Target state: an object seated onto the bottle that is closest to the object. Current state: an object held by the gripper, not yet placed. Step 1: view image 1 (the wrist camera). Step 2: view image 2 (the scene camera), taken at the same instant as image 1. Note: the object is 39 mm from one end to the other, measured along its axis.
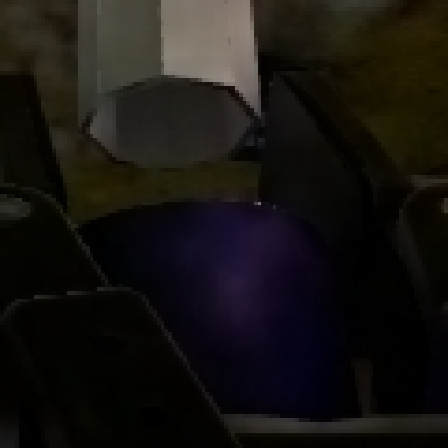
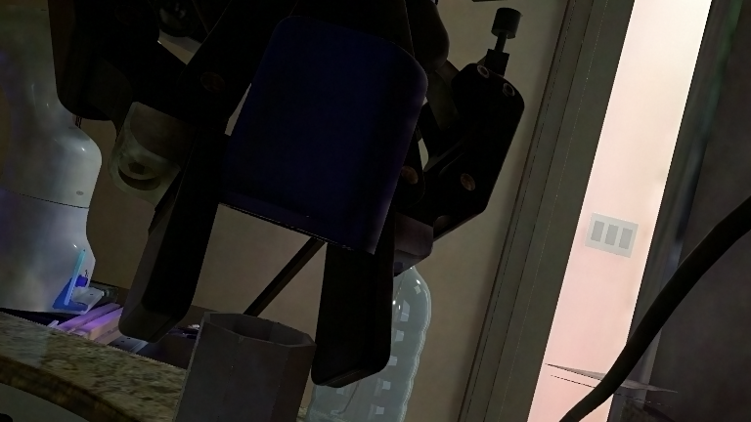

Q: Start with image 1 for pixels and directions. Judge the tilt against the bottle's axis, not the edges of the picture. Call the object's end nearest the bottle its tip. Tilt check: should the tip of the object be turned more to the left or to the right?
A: right
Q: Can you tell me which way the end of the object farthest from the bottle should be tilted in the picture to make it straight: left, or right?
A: Left
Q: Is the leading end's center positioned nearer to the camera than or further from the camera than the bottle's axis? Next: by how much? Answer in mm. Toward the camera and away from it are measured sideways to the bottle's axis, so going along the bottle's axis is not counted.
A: Further, 0.1 mm
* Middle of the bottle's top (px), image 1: [169, 126]
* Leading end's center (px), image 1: [179, 268]
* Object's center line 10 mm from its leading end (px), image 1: [190, 344]
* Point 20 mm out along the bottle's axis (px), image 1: [176, 262]
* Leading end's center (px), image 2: [290, 228]
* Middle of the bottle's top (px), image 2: [260, 328]
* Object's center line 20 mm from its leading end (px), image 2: [324, 136]
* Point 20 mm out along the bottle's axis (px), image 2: [288, 231]
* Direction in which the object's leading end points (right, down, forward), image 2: [-0.33, 0.94, -0.10]
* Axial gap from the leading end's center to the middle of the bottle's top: 20.8 mm
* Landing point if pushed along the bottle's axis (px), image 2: [262, 328]
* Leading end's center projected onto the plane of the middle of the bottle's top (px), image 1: [172, 126]
